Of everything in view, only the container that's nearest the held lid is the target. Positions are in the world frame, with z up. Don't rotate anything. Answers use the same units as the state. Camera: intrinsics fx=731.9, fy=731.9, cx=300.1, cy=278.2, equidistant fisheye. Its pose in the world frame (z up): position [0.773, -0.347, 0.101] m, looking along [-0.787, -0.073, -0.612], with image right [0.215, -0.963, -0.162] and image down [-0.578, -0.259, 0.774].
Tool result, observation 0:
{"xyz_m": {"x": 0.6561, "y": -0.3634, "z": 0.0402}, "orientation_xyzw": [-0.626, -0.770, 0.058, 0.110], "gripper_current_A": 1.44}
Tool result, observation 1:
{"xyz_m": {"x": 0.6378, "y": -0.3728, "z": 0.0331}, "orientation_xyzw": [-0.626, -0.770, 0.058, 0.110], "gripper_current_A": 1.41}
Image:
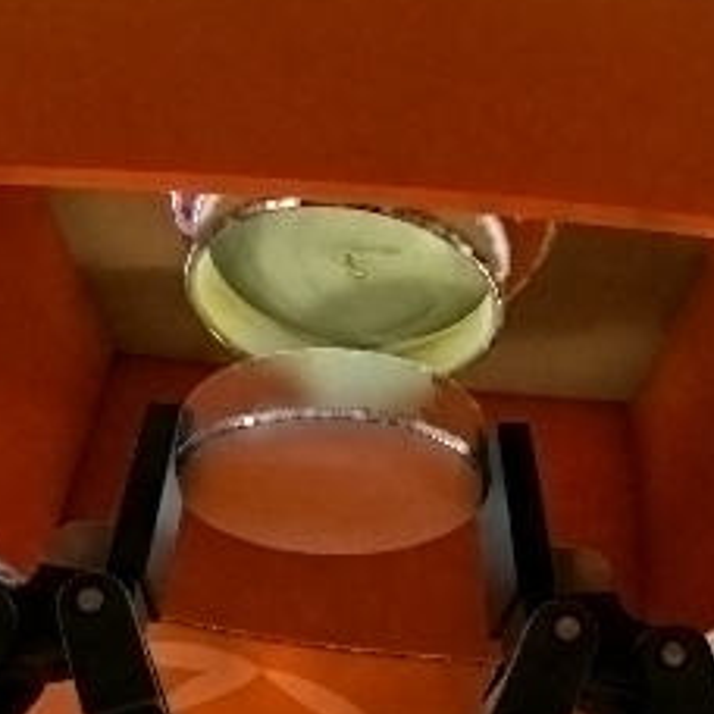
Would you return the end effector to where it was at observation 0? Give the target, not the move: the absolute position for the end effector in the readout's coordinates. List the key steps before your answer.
Now at {"x": 0.6378, "y": -0.3728, "z": 0.0331}
Move by {"x": 0.0183, "y": 0.0094, "z": 0.0071}
x: 0.6378 + 0.0183 = 0.6561
y: -0.3728 + 0.0094 = -0.3634
z: 0.0331 + 0.0071 = 0.0402
Answer: {"x": 0.6561, "y": -0.3634, "z": 0.0402}
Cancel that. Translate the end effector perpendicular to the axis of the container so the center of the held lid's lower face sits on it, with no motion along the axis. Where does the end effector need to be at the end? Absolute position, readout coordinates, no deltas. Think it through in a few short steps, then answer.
Now at {"x": 0.6378, "y": -0.3728, "z": 0.0331}
Move by {"x": 0.0287, "y": 0.0074, "z": 0.0000}
x: 0.6378 + 0.0287 = 0.6665
y: -0.3728 + 0.0074 = -0.3654
z: 0.0331 + 0.0000 = 0.0331
Answer: {"x": 0.6665, "y": -0.3654, "z": 0.0331}
